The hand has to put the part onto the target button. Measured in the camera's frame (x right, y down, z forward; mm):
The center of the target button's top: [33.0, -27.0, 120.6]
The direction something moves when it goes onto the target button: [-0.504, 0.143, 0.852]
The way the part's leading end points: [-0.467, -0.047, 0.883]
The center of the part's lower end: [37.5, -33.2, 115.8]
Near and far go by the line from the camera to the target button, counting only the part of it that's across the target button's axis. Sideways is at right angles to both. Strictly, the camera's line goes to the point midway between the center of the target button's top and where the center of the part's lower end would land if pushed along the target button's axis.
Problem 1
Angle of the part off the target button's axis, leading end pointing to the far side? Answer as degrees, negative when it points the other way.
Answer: 7
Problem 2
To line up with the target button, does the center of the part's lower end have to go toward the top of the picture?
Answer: No
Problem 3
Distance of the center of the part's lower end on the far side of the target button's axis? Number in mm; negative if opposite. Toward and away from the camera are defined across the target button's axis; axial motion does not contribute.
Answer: 3.5
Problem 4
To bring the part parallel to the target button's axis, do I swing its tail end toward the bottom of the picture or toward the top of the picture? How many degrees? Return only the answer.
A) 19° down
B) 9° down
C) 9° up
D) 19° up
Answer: C
